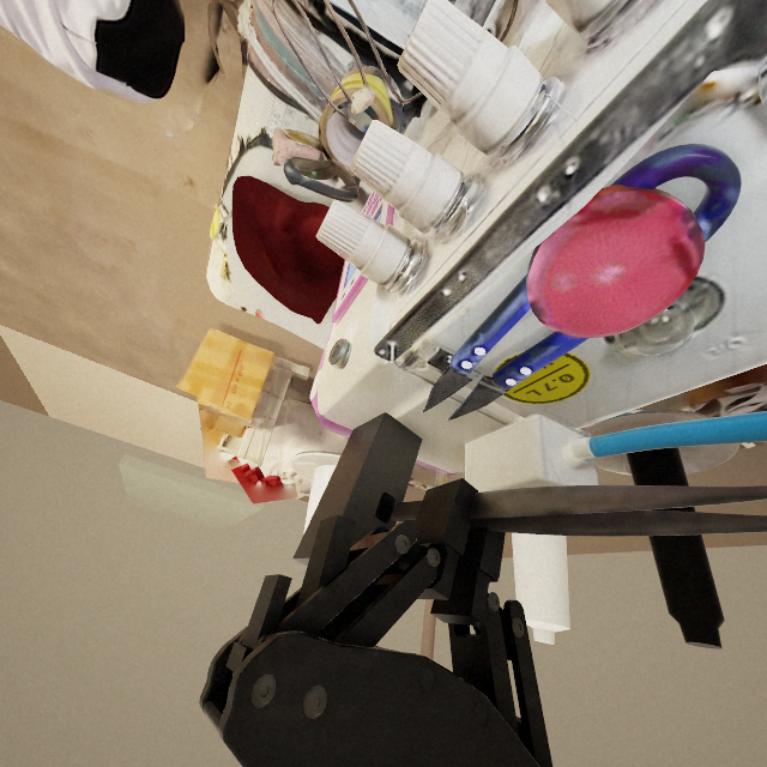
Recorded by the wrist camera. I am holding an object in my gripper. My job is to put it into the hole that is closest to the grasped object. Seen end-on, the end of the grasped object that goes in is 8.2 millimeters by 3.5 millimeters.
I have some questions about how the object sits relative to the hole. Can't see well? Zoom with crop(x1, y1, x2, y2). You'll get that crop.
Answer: crop(340, 460, 460, 580)
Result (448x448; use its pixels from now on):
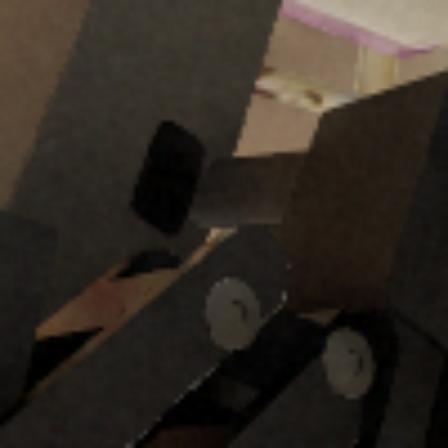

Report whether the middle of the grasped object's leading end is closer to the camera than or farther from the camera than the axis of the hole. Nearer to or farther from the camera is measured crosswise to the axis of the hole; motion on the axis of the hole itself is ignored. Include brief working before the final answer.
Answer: Leading end at (207, 193), hole at (169, 176)
Gap along the axis ≈ 9.0 mm
Pushed straight in, it lands at (163, 201)
Its miss has a component of 9.9 px closer to the camera
Scale that way ≈ 6.64 px/mm
Offset = 9.9 / 6.64 = 1.5 mm
Final answer: Closer

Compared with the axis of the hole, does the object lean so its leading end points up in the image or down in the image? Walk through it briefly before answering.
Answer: Leading end at (207, 193)
10 mm back along its center line: (250, 192)
If it were straight, that would be at (260, 183)
The difference has a component of 7.2 px down in the image
At about 9.57 px/mm, that's 7.2 / 9.57 = 0.8 mm
Its rear end leans asin(0.8 / 10) = 5° that way, so its leading end points up in the image
Final answer: Up

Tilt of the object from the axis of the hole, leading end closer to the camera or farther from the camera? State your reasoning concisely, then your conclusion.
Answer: If it were straight, the object would be seen about 37° from end-on
It's seen about 28° from end-on
Its rear end leans 37 - 28 = 9° closer to the camera, so its leading end points farther from the camera
Final answer: Farther

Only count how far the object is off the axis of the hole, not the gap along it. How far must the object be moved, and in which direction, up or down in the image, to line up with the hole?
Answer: 2.6 mm up

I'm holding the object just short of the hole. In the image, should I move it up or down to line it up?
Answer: up
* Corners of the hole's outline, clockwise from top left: (161, 113), (209, 145), (178, 242), (126, 210)
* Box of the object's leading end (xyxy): [187, 159, 226, 227]
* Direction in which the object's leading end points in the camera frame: [-0.45, 0.31, 0.84]
